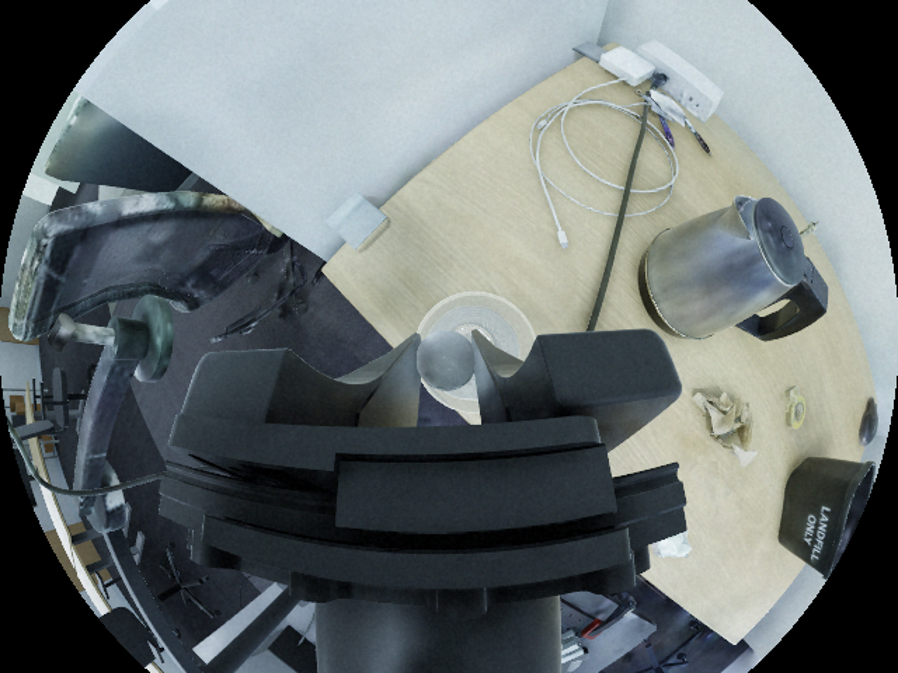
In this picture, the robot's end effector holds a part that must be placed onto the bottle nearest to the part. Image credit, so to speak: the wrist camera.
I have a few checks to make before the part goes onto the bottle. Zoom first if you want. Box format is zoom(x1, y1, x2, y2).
zoom(360, 290, 520, 450)
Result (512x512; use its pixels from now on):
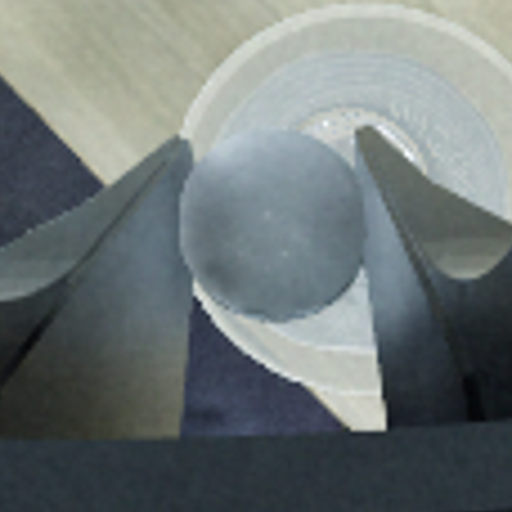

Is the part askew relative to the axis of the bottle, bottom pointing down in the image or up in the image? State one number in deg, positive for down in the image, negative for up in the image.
+3

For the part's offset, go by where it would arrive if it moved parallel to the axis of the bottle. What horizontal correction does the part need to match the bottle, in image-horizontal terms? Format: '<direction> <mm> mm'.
right 10.4 mm

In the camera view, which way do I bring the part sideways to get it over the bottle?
To the right

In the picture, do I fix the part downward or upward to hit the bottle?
Fix it upward in the picture.

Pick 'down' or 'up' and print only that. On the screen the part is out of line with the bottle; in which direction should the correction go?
up
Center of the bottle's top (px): (347, 187)
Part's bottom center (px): (275, 226)
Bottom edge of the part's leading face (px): (275, 322)
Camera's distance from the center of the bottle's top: 15.6 cm
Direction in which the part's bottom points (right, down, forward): [0.05, 0.14, 0.99]
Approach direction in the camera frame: [0.11, 0.09, 0.99]

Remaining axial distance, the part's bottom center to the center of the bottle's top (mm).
Can't tell exactly when looking along the axis: roughly 0 to 16 mm. A look from the side would help.
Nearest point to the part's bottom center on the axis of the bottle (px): (345, 184)
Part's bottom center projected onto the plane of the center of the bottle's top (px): (282, 226)
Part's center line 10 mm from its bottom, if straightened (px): (267, 225)
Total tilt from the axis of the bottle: 5°
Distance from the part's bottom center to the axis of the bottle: 12.1 mm
